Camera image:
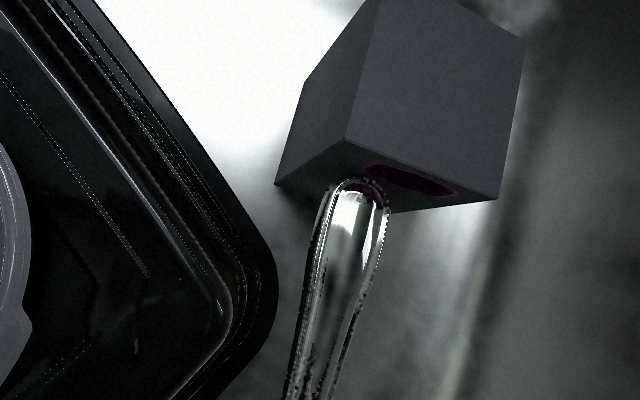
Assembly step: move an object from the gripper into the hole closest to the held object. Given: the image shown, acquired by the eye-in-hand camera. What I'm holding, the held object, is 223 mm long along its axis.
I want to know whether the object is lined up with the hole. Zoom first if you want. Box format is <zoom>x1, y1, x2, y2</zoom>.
<zoom>200, 40, 560, 400</zoom>
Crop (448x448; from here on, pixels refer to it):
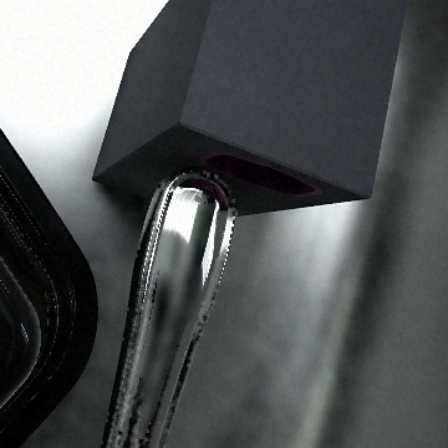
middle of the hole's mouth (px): (260, 175)
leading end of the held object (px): (204, 170)
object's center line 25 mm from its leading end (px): (177, 275)
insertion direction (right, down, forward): [0.26, -0.95, 0.19]
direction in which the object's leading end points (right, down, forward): [0.27, -0.93, 0.25]

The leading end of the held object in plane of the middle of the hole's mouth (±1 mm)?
yes
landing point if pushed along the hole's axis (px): (205, 169)
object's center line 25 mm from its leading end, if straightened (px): (178, 275)

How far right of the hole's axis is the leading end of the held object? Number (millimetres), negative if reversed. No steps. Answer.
-12.2

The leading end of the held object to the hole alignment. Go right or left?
right

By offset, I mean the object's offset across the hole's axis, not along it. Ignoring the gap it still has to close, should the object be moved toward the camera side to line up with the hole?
Yes

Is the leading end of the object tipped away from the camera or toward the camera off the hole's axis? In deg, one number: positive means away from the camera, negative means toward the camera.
4

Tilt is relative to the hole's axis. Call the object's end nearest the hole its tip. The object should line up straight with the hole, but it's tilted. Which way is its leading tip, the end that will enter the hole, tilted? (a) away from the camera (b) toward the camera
a
